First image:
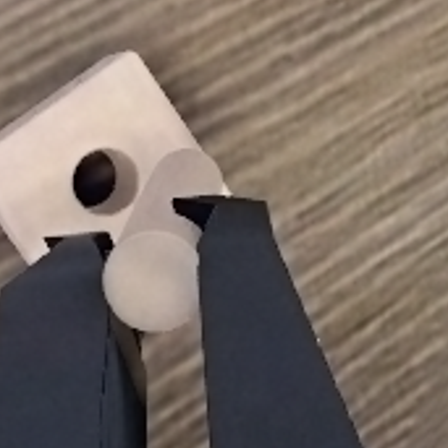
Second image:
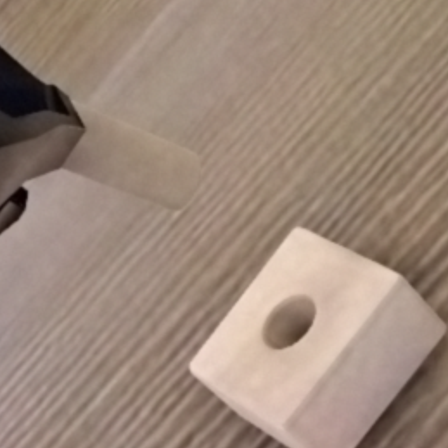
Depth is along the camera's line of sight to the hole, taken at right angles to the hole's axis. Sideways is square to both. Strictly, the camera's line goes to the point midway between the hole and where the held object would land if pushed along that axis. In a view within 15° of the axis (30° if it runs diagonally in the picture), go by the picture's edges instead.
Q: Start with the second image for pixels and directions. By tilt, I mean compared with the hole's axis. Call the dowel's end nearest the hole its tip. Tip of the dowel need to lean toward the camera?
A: No
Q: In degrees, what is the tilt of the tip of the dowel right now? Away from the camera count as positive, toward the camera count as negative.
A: -2°
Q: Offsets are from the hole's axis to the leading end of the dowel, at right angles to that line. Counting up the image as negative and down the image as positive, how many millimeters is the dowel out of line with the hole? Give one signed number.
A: -3.7 mm
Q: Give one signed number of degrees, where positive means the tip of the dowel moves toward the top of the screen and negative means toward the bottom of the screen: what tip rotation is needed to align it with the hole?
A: -20
